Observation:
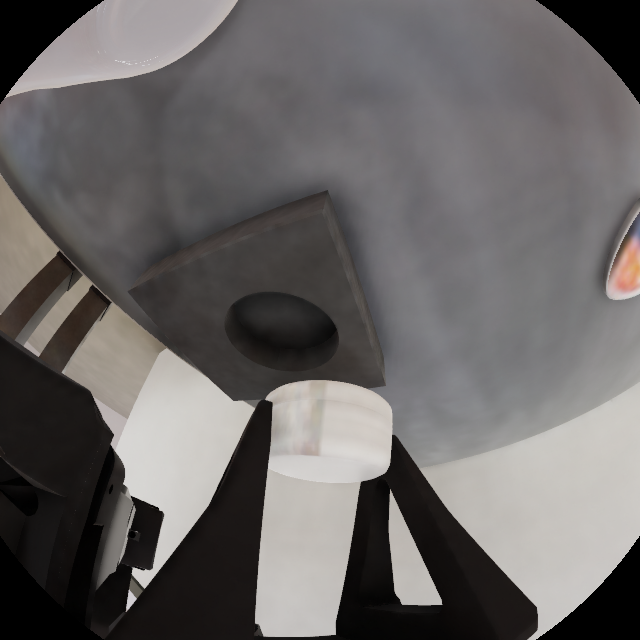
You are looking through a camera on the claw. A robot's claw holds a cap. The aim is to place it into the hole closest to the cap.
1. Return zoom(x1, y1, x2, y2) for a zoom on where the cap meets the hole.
zoom(180, 210, 490, 520)
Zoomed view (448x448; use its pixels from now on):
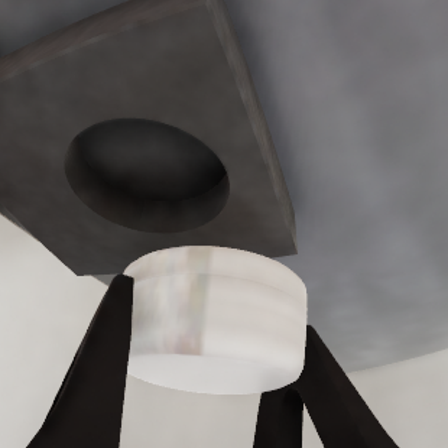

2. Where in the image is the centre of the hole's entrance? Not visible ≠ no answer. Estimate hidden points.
(144,184)

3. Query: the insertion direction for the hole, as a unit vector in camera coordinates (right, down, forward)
[0.09, -0.70, 0.71]

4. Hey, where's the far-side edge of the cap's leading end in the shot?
(201,323)

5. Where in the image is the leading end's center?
(213,292)

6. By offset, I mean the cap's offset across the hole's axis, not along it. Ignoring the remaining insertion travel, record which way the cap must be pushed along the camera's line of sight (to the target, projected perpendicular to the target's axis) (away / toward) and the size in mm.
Toward, 5.5 mm

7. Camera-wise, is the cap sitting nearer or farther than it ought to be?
farther

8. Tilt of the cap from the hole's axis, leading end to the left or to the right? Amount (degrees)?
right, 1°

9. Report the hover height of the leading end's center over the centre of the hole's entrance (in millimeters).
24.0 mm

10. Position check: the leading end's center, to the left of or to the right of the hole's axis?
right

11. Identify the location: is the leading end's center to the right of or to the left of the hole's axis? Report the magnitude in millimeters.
right, 20.3 mm
